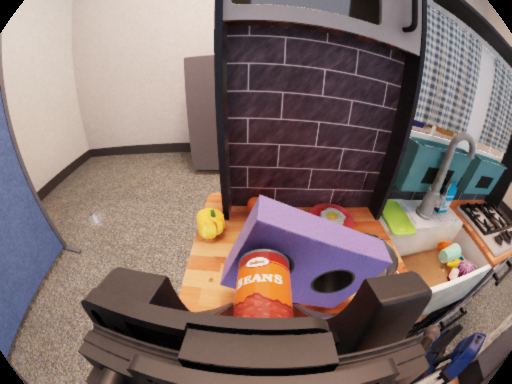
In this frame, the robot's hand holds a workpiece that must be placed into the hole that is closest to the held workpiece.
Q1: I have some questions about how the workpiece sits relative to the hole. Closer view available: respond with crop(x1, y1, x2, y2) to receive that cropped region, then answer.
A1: crop(170, 160, 340, 330)
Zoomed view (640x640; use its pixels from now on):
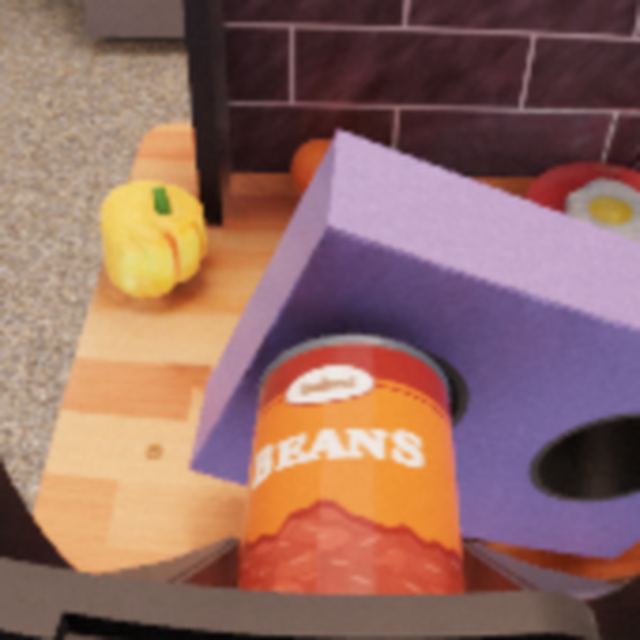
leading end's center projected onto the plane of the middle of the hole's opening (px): [355, 366]
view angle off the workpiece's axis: 51 degrees
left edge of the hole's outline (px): [279, 397]
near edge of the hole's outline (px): [372, 346]
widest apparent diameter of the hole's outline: 179 px
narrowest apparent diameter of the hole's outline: 102 px
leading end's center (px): [354, 398]
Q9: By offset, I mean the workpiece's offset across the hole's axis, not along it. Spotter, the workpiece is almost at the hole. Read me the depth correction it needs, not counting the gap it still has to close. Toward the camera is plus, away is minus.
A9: -15 mm
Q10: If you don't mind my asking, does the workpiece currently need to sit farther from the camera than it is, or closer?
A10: farther
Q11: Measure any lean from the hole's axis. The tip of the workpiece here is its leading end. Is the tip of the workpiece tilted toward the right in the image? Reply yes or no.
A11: no
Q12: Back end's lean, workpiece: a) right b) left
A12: a
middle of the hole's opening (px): [369, 402]
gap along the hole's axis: 10 mm
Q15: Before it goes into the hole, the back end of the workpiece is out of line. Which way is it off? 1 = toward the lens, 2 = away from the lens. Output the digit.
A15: 1
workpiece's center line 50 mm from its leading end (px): [349, 587]
